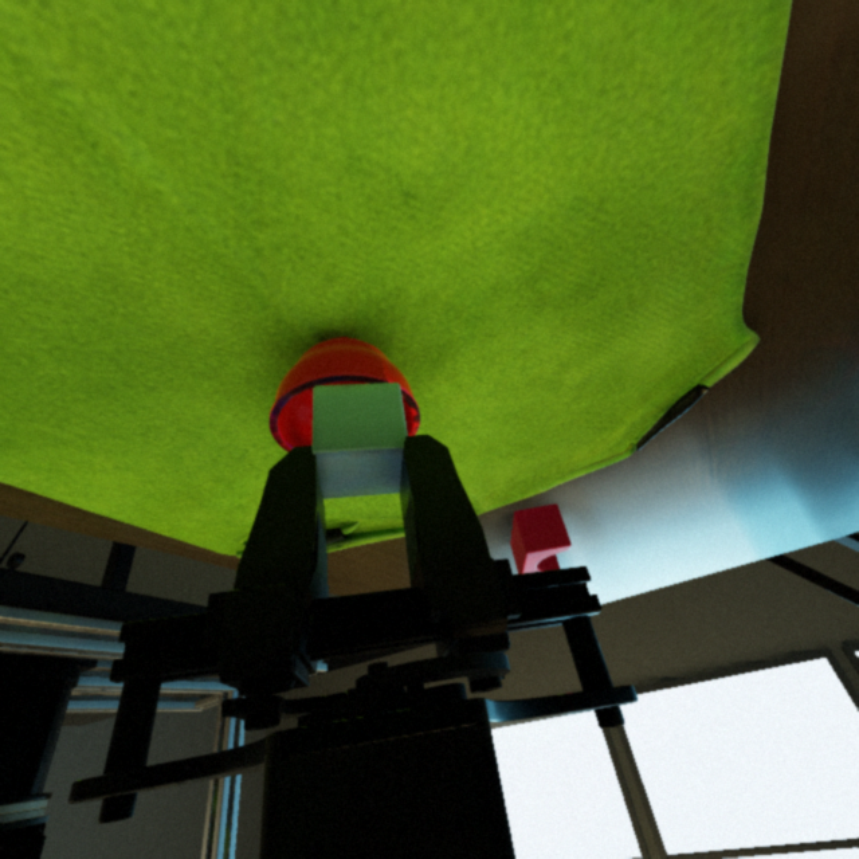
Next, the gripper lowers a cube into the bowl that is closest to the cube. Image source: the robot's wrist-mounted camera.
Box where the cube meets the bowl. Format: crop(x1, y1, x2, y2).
crop(190, 210, 510, 530)
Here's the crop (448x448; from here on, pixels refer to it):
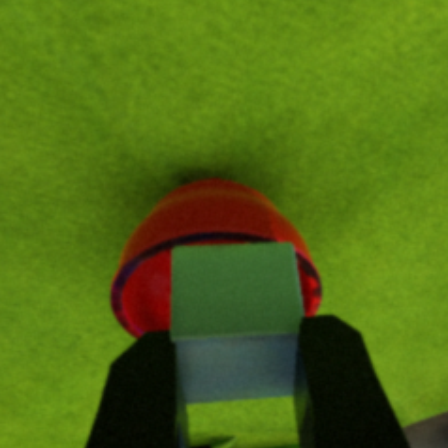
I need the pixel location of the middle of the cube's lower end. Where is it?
(234,279)
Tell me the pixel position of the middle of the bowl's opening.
(220,304)
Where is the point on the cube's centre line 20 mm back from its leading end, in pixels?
(240,356)
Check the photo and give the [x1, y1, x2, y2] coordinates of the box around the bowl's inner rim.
[122, 241, 312, 354]
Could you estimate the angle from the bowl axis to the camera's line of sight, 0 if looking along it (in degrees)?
53°
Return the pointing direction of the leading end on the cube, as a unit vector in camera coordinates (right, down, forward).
[-0.15, -0.78, 0.60]
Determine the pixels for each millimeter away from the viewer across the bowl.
2.6
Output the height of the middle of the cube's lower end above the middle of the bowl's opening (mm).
1.0 mm
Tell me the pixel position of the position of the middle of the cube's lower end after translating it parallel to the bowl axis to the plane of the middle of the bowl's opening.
(234,275)
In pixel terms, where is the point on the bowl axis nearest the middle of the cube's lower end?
(220,308)
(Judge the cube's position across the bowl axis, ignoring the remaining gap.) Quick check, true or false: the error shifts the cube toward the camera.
True
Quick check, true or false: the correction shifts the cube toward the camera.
False
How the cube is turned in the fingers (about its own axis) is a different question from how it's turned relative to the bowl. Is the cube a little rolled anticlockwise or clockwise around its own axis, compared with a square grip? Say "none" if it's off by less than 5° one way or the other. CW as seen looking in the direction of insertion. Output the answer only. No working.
none
